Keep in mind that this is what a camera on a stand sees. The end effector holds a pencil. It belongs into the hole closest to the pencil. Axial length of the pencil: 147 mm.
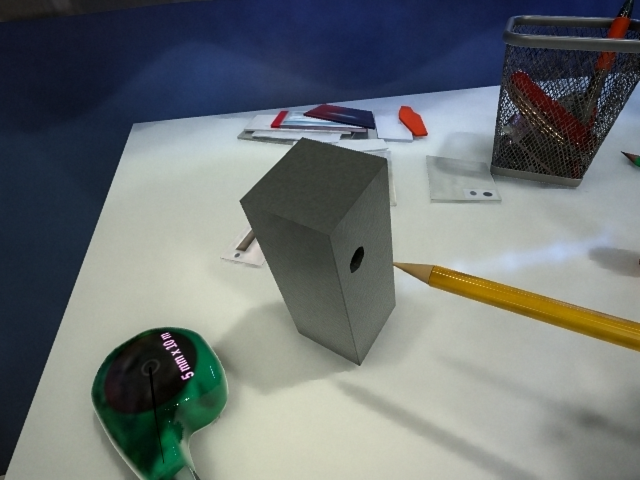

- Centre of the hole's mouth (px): [357, 259]
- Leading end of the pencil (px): [392, 263]
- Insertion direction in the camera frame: [-0.82, -0.32, 0.47]
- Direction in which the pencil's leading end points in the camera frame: [-0.85, -0.25, 0.46]
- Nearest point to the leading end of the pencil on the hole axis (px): [388, 272]
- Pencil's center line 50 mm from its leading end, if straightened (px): [550, 324]
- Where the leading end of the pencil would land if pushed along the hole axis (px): [360, 251]
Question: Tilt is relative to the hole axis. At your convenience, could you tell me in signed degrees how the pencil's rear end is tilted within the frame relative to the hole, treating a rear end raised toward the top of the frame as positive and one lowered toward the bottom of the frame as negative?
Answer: +4.3°
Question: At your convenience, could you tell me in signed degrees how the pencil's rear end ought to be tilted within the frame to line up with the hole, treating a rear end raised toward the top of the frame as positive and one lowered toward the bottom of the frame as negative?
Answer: -4.3°
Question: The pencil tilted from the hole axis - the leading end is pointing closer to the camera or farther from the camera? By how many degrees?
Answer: Closer, 0.5°
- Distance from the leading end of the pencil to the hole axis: 0.0034 m
